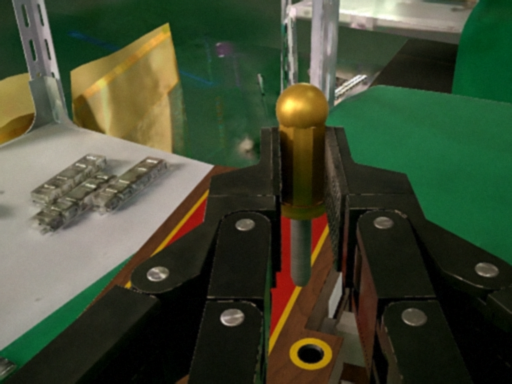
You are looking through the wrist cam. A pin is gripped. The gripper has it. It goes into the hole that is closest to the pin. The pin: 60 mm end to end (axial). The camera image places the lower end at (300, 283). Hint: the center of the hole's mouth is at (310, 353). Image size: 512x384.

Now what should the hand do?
Swing the pin's back end 8.5° towards the camera, pivoting on its lower end. Shift the pin 2.7 mm right and 5.8 mm towards the camera. Then push it straight in.
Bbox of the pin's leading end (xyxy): [292, 279, 309, 288]
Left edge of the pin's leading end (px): (292, 283)
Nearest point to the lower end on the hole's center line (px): (310, 296)
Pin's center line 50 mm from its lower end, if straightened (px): (297, 130)
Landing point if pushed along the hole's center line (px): (301, 339)
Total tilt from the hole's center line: 8.6°
